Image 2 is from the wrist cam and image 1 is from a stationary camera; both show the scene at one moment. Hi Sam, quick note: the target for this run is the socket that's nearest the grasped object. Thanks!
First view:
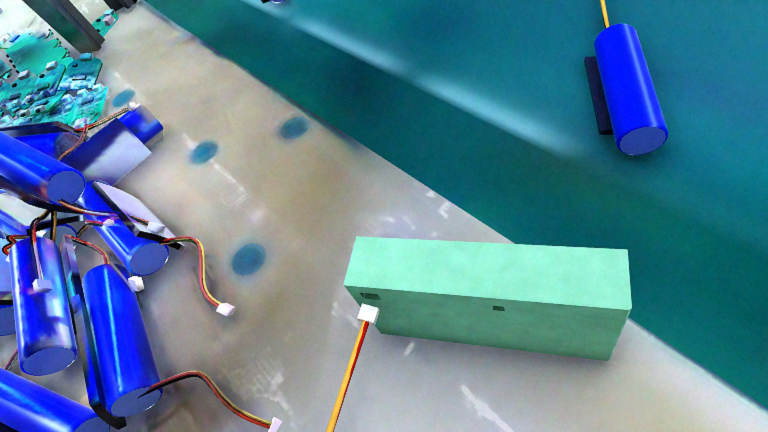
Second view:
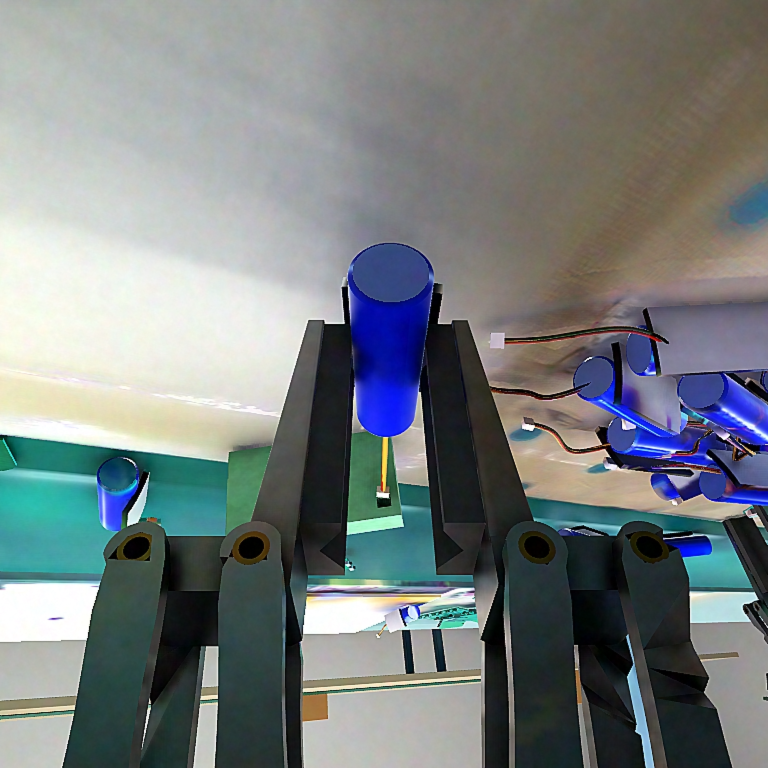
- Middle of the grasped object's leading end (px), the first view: [371, 307]
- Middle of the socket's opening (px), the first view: [370, 296]
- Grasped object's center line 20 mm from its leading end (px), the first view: [349, 366]
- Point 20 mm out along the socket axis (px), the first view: [355, 358]
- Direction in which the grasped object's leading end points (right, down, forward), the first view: [0.31, -0.81, 0.49]
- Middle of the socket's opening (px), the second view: [383, 501]
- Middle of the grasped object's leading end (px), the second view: [382, 493]
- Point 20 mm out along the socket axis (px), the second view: [379, 486]
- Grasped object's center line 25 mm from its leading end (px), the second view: [383, 474]
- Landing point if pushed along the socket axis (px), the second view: [383, 495]
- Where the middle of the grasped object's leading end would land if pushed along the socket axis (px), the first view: [372, 300]
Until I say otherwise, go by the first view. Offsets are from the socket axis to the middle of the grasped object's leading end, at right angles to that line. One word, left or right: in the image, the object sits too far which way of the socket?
right
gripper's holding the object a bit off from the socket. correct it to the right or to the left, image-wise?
to the left
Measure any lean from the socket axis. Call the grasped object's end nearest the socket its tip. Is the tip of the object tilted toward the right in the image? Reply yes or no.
yes
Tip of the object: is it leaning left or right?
Right.
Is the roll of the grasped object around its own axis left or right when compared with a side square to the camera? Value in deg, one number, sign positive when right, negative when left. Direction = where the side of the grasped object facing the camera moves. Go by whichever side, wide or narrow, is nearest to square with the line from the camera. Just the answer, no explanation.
-13.8
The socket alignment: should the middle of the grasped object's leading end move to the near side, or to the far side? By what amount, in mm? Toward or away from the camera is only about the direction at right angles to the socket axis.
3 mm to the near side
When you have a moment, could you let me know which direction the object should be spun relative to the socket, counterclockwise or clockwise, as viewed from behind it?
Counterclockwise
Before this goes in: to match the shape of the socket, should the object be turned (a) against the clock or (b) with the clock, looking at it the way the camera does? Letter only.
a
